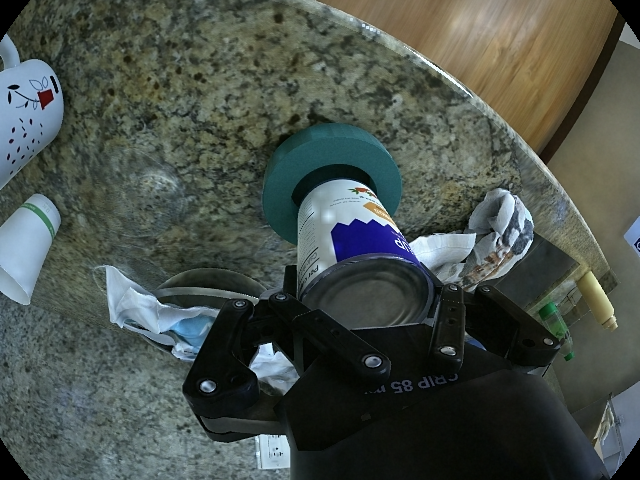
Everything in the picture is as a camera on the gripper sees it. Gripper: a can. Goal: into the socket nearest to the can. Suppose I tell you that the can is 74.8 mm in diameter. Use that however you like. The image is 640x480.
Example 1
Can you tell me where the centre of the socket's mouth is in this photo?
(334, 202)
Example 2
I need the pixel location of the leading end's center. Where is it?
(340, 218)
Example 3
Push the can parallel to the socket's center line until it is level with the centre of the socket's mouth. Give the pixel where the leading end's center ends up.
(338, 211)
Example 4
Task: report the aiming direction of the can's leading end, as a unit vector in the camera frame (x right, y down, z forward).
[-0.07, -0.52, 0.85]
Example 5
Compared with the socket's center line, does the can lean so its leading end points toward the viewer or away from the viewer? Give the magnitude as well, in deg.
away, 15 degrees
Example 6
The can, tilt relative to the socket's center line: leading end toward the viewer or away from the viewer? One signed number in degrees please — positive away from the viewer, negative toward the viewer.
15
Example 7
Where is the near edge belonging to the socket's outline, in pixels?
(324, 165)
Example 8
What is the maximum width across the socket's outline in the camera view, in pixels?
88 px
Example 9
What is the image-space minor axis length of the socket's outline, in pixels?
69 px
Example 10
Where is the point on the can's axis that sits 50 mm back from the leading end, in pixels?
(349, 249)
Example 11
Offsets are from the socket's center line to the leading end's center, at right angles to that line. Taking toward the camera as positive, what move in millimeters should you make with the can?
10.8 mm
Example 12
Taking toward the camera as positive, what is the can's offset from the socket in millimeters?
-10.8 mm
